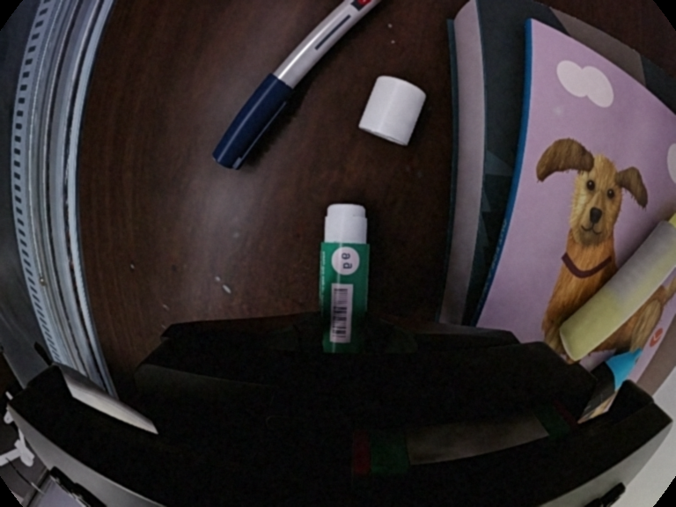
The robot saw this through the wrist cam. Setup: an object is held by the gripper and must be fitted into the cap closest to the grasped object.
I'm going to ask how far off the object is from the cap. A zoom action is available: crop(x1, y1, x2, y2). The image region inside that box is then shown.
crop(190, 80, 530, 420)
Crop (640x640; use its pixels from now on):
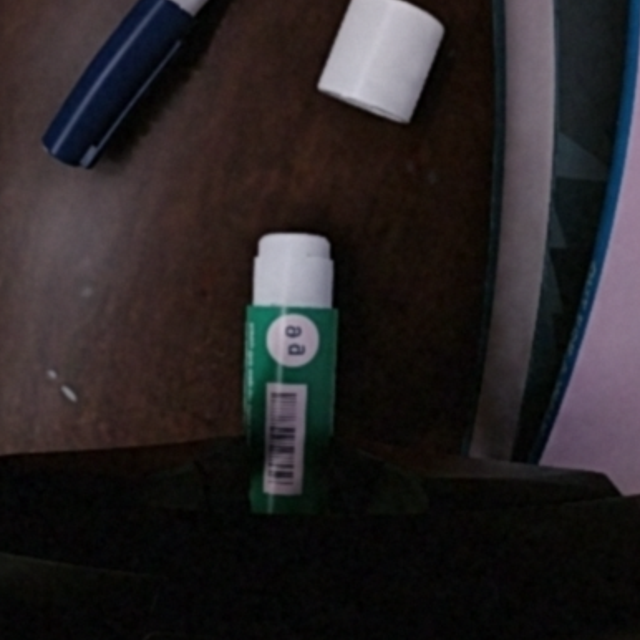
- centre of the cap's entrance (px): (362, 105)
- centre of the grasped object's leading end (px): (294, 238)
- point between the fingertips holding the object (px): (287, 462)
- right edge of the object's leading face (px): (329, 240)
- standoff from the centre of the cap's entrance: 31.0 mm
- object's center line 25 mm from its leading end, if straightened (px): (256, 339)

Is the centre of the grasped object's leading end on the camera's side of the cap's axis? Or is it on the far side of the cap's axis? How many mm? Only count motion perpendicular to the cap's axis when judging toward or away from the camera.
Unclear from this view: somewhere between 5.0 mm to the camera's side and 20.0 mm to the far side. I'd look again from closer, or from another side.

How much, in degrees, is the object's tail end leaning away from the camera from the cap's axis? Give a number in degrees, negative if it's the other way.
-21

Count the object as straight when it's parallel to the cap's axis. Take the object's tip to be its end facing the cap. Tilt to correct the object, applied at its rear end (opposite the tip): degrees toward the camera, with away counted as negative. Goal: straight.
-21°
